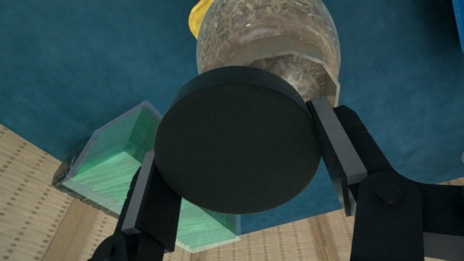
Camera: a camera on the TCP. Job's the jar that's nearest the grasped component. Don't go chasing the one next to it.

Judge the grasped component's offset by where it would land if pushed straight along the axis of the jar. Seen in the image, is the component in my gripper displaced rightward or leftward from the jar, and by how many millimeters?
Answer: Leftward, 19.3 mm
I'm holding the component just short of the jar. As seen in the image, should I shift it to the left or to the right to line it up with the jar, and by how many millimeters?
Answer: To the right, 19.3 mm
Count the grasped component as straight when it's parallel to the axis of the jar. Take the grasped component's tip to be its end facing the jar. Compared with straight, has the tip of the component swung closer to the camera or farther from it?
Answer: farther
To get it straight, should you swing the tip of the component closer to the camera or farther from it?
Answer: closer
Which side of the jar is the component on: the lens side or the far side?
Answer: the far side
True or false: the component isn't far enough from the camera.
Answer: False
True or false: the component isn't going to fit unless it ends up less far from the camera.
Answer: True
